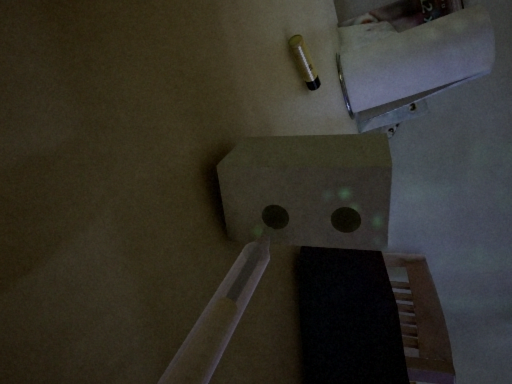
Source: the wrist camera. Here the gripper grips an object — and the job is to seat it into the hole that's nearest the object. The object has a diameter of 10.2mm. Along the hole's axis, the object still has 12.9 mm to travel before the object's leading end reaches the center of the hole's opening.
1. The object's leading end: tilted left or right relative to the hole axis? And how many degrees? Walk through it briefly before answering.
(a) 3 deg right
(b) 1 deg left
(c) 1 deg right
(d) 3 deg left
Leading end at (268, 232)
50 mm back along its center line: (218, 320)
If it were straight, that would be at (227, 326)
The difference has a component of 10.0 px left
At about 3.57 px/mm, that's 10.0 / 3.57 = 2.8 mm
Its rear end leans asin(2.8 / 50) = 3° that way, so its leading end points right
Answer: a
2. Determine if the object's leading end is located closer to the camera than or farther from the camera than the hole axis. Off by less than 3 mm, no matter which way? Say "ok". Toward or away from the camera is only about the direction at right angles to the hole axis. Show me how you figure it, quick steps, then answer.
Leading end at (268, 232), hole at (275, 217)
Gap along the axis ≈ 12.9 mm
Pushed straight in, it lands at (275, 216)
Its miss has a component of 0.9 px closer to the camera
Scale that way ≈ 1.94 px/mm
Offset = 0.9 / 1.94 = 0.5 mm
Answer: ok
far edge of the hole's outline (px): (270, 227)
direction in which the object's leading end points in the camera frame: [0.31, -0.40, 0.86]
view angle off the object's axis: 35 deg
